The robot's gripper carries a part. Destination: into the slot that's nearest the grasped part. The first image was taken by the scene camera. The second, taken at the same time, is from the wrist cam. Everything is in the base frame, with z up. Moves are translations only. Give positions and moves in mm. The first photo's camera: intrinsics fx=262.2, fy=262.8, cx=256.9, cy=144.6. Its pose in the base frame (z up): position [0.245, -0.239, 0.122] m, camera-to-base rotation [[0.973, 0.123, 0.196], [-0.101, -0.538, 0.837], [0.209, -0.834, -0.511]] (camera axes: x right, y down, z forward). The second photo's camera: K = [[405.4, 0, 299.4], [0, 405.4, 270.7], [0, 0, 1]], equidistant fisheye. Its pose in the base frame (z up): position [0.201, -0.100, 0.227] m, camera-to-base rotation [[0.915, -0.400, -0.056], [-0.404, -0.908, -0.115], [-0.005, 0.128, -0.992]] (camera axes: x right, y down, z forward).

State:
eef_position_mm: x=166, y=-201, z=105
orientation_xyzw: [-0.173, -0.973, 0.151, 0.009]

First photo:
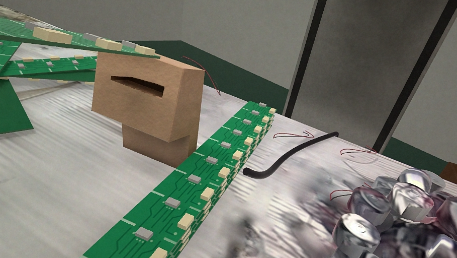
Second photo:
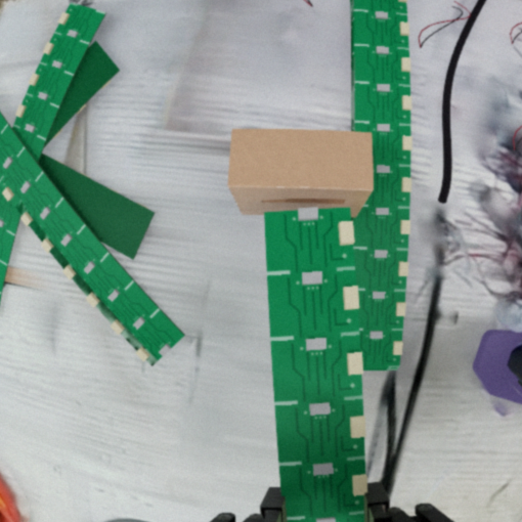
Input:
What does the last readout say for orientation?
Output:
[-0.173, -0.973, 0.151, 0.009]
